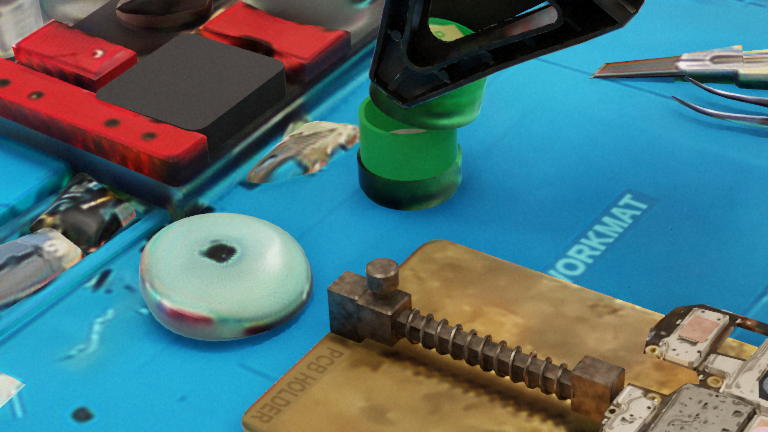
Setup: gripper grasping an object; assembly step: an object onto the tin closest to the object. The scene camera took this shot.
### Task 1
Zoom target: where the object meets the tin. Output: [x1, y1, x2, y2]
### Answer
[310, 20, 550, 260]
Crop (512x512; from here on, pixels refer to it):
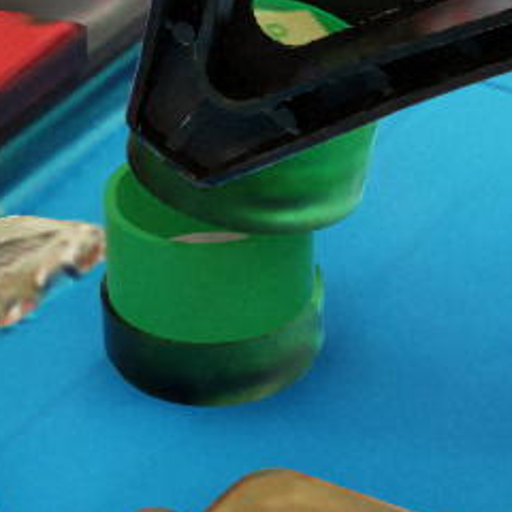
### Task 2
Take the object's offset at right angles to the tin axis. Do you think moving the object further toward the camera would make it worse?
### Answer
Yes
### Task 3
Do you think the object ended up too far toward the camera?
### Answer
Yes
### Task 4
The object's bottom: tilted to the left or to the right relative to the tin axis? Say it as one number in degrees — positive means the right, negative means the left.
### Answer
-12
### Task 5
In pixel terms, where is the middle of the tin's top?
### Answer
(207, 192)
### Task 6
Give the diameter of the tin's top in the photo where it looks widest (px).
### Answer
211
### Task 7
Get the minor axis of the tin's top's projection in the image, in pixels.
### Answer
111
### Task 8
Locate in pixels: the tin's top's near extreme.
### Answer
(209, 249)
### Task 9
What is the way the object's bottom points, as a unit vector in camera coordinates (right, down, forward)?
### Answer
[-0.16, 0.80, 0.58]
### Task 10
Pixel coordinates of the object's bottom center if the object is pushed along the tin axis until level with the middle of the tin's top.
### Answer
(246, 200)
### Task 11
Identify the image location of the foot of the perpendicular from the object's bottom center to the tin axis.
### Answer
(206, 159)
